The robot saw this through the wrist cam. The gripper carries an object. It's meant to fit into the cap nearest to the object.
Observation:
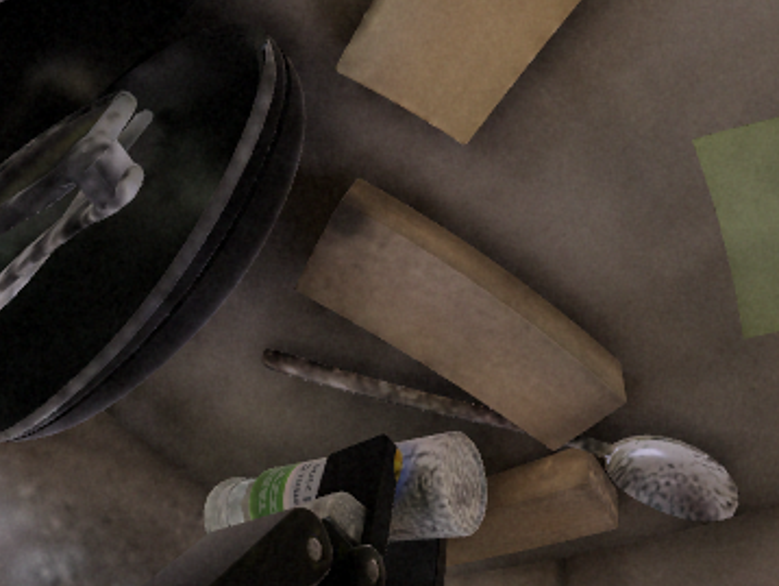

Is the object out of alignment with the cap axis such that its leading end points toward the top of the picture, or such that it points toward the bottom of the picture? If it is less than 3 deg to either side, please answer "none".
up

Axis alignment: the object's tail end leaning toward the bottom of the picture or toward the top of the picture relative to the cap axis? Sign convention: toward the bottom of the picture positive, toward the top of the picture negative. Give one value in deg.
10

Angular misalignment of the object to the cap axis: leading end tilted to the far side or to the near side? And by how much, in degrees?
2 deg to the near side

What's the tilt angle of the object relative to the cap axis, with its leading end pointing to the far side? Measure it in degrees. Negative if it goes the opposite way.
-2

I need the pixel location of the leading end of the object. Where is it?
(265, 508)

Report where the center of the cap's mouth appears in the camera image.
(256, 513)

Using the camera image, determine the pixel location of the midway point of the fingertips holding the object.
(391, 482)

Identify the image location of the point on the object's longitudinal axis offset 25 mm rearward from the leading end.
(312, 502)

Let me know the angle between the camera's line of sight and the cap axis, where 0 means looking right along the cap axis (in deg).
37

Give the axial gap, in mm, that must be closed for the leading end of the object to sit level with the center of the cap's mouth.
6 mm

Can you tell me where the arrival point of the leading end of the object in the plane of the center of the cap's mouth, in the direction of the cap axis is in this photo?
(256, 512)

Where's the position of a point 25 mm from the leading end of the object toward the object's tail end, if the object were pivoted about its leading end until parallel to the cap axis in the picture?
(307, 491)
